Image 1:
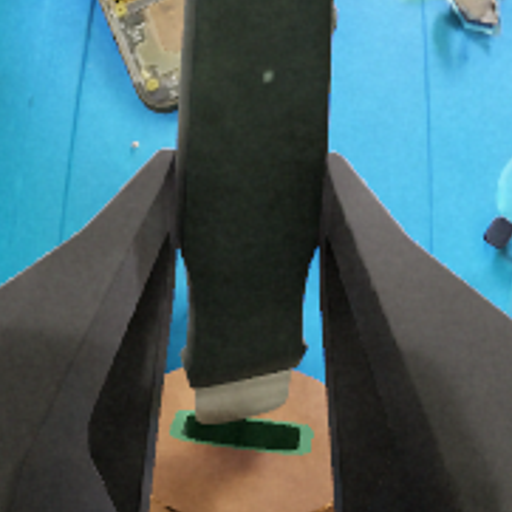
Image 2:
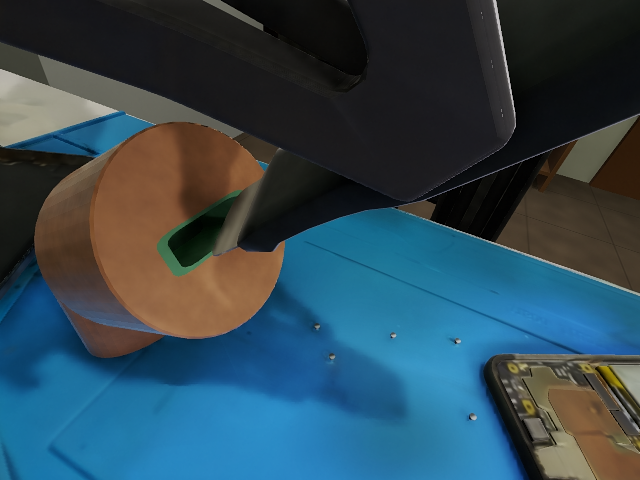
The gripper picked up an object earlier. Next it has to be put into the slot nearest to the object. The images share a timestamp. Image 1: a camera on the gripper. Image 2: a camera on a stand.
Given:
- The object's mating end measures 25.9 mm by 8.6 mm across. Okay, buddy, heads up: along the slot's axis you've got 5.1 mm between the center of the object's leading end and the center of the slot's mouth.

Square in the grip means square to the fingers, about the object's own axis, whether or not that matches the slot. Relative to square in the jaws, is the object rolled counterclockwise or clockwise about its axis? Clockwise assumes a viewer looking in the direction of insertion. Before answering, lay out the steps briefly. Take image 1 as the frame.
Across its leading end, its midline runs from (202, 426) to (280, 409)
Square in the fingers, that would run from (200, 416) to (283, 419)
So it's rolled about 19° counterclockwise
Answer: Counterclockwise
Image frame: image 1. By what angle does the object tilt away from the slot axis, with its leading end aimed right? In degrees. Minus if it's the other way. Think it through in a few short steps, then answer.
Leading end at (242, 418)
50 mm back along its center line: (249, 250)
If it were straight, that would be at (252, 223)
The difference has a component of 1.8 px left
At about 5.39 px/mm, that's 1.8 / 5.39 = 0.3 mm
Its tail end leans asin(0.3 / 50) = 0° that way
Answer: 0
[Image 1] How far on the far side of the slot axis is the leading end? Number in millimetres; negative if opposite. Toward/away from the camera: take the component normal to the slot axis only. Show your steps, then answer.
Image 1: leading end at (242, 418), slot at (241, 432)
Image 2: leading end at (223, 224), slot at (213, 228)
Let g be the gap along the axis, d the offset away from image 1's camera, and s the offset to the right in image 1
s ≈ 0.0 mm
In image 1 it looks 3.3 mm out along the axis: 0.73 g + 0.68 d = 3.3
In image 2 it looks -0.5 mm across the axis (down is positive): 0.89 d + 0.46 s = -0.5
Solving: g = 5.0 mm, d = -0.6 mm
Answer: -0.6
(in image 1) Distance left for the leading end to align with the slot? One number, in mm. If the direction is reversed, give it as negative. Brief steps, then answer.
Leading end at (242, 418), slot at (241, 432)
Gap along the axis ≈ 5.1 mm
Pushed straight in, it lands at (241, 434)
Its miss has a component of 0.2 px left
Scale that way ≈ 4.38 px/mm
Offset = 0.2 / 4.38 = 0.0 mm
Answer: 0.0
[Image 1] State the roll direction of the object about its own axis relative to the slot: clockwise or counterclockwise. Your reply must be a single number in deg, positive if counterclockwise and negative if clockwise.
26
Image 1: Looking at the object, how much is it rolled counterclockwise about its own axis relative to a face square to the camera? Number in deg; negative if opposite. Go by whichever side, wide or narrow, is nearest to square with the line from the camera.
19
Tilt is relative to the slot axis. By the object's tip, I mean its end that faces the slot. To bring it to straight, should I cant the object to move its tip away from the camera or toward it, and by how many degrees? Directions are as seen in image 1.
Tip toward the camera, 11°
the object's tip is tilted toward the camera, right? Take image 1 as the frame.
no
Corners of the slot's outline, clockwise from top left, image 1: (188, 411), (301, 425), (298, 452), (179, 437)
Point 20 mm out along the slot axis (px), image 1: (245, 366)
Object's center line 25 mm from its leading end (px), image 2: (282, 192)
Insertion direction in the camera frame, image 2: [-0.80, 0.09, 0.60]
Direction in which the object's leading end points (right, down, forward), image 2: [-0.70, 0.24, 0.67]
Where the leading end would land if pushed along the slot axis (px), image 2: (212, 227)
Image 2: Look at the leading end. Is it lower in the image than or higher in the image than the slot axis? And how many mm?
0.5 mm higher
